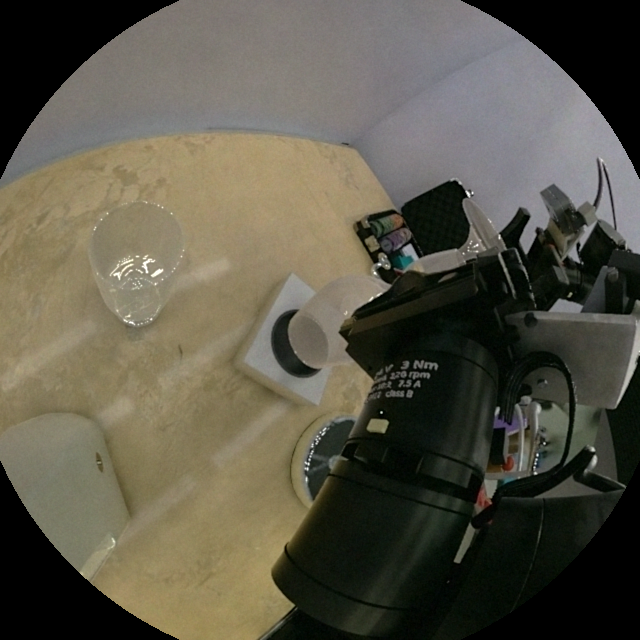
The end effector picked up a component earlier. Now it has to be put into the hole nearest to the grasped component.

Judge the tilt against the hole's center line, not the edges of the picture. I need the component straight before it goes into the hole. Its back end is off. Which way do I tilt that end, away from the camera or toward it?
Toward the camera.
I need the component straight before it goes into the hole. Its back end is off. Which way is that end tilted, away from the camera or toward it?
Away from the camera.
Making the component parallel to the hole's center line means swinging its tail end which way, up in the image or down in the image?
Down
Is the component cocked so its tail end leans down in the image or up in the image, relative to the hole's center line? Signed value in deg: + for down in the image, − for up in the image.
-9
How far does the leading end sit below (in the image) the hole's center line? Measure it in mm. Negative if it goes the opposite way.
1
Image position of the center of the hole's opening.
(301, 343)
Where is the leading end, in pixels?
(310, 340)
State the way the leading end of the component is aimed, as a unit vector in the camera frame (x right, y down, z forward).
[-0.71, 0.43, 0.56]
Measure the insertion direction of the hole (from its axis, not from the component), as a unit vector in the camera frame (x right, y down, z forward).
[-0.64, 0.26, 0.73]
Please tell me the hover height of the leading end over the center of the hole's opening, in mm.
22 mm
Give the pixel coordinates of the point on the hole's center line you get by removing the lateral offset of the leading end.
(313, 339)
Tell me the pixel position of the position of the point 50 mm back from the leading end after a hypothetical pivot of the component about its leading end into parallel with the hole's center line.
(344, 330)
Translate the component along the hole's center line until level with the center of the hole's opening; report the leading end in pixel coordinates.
(299, 344)
